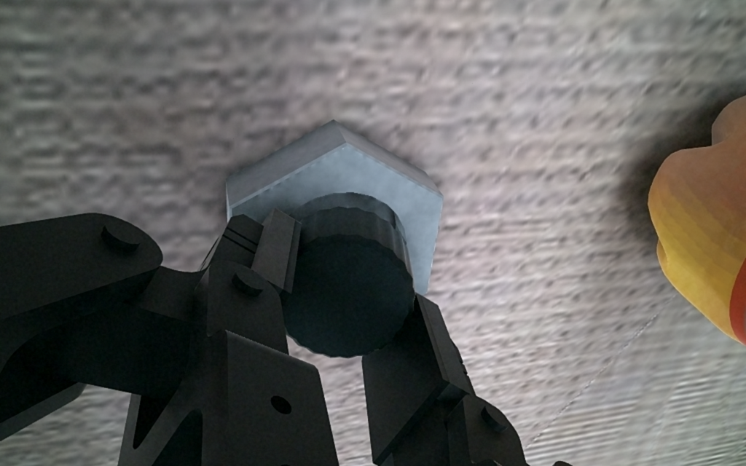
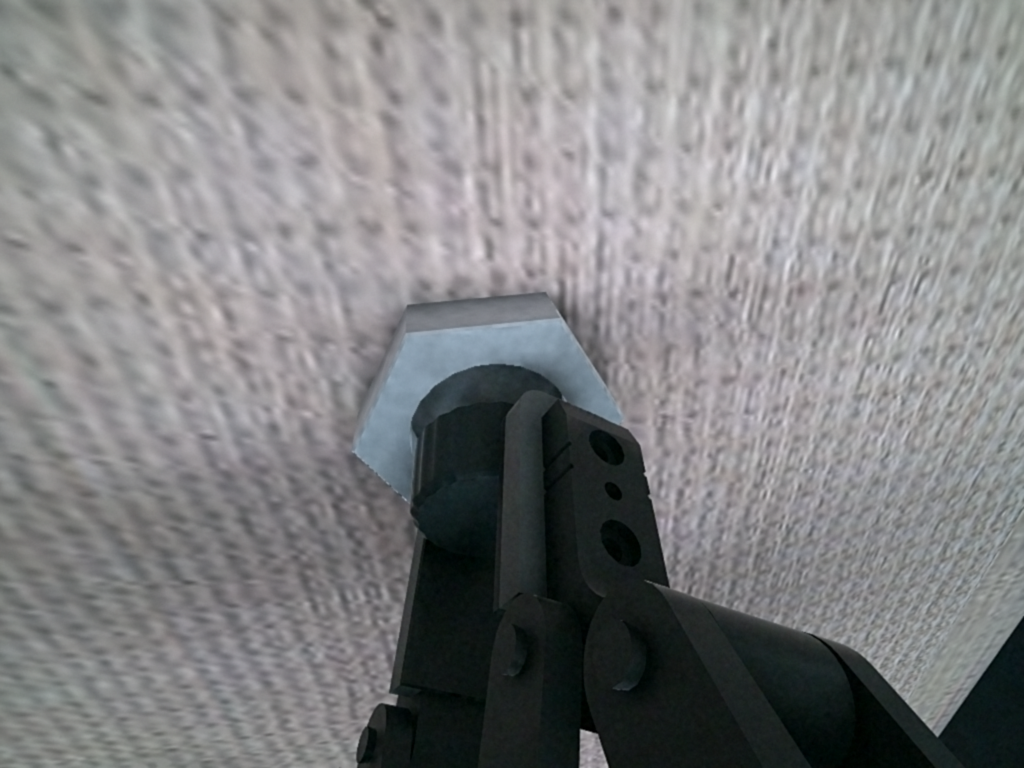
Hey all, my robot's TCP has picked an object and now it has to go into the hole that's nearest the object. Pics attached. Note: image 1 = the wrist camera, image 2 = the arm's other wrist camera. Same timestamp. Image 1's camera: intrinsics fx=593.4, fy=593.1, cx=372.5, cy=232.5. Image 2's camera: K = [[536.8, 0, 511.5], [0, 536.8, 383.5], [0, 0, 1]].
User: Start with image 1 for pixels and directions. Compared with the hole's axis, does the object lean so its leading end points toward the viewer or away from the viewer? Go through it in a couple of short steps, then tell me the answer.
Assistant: Leading end at (343, 268)
10 mm back along its center line: (343, 290)
If it were straight, that would be at (353, 294)
The difference has a component of 6.6 px toward the viewer
At about 3.49 px/mm, that's 6.6 / 3.49 = 1.9 mm
Its tail end leans asin(1.9 / 10) = 11° that way, so its leading end points away from the viewer
So: Away
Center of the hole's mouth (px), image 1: (338, 255)
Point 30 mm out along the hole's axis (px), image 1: (370, 337)
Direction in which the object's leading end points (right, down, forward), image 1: [-0.04, -0.42, 0.91]
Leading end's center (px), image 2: (493, 454)
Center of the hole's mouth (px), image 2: (492, 435)
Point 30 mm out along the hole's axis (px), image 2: (513, 542)
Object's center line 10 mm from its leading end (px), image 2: (494, 496)
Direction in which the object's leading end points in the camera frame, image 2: [-0.04, -0.70, 0.71]
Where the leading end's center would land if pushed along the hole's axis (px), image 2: (489, 436)
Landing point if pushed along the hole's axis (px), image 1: (338, 253)

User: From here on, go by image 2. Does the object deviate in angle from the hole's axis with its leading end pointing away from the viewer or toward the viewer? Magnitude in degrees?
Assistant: Toward, 13 deg

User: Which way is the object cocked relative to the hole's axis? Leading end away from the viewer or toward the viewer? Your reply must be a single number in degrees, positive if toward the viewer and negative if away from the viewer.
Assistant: +13
